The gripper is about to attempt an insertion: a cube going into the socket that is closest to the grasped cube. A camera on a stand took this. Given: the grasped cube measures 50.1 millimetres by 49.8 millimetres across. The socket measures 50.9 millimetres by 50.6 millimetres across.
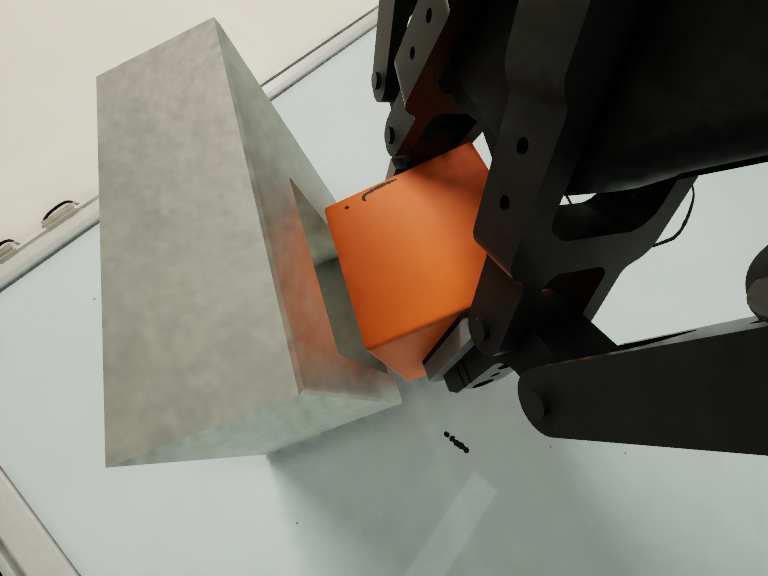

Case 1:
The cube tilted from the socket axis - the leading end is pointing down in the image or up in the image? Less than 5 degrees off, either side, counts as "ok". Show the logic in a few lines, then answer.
Leading end at (368, 302)
30 mm back along its center line: (449, 268)
If it were straight, that would be at (450, 270)
The difference has a component of 1.7 px up in the image
At about 2.97 px/mm, that's 1.7 / 2.97 = 0.6 mm
Its back end leans asin(0.6 / 30) = 1° that way, so its leading end points down in the image
Final answer: ok
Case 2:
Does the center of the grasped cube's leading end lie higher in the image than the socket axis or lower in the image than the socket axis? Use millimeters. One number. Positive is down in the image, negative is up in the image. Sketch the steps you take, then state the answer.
Leading end at (368, 302), socket at (344, 287)
Gap along the axis ≈ 2.8 mm
Pushed straight in, it lands at (360, 305)
Its miss has a component of 22.1 px down in the image
Scale that way ≈ 3.06 px/mm
Offset = 22.1 / 3.06 = 7.2 mm
Final answer: +7.2
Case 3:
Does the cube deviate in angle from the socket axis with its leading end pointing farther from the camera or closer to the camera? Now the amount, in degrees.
Farther, 1 degree
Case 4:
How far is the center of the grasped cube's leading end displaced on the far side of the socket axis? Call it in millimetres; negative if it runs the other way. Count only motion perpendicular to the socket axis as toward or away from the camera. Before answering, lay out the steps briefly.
Leading end at (368, 302), socket at (344, 287)
Gap along the axis ≈ 2.8 mm
Pushed straight in, it lands at (360, 305)
Its miss has a component of 8.3 px farther from the camera
Scale that way ≈ 0.58 px/mm
Offset = 8.3 / 0.58 = 14.3 mm
Final answer: +14.3
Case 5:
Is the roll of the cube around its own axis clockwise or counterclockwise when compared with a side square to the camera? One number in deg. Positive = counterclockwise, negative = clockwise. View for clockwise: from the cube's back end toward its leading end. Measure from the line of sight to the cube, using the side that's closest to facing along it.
-27
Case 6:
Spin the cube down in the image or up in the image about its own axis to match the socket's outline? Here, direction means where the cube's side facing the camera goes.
Down
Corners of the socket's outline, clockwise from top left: (288, 175), (348, 251), (388, 374), (338, 354)
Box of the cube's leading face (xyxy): [322, 207, 407, 382]
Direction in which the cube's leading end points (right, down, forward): [-0.92, 0.39, 0.11]
